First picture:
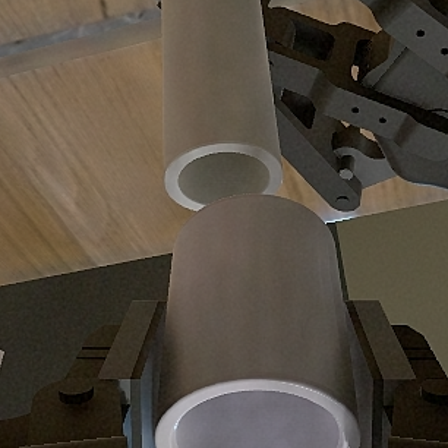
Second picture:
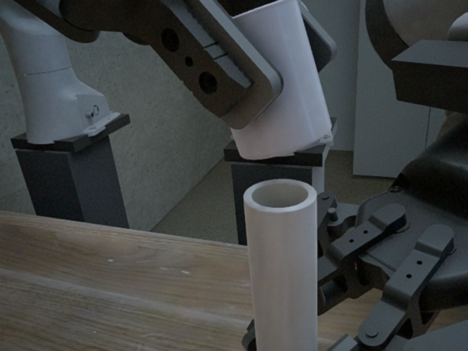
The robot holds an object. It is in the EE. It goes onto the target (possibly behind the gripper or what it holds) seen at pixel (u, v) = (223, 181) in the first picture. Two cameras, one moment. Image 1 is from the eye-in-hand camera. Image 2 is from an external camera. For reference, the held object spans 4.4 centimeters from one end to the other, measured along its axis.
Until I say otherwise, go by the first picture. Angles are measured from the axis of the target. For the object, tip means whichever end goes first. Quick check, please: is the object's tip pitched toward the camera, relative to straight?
No
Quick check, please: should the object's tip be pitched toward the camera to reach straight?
Yes
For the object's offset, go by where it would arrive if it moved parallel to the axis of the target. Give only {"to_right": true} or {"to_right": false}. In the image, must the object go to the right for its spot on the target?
{"to_right": false}
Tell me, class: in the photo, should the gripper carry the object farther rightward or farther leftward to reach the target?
It should carry it farther leftward.
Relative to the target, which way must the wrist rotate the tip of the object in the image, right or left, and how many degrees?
Left, 3 degrees
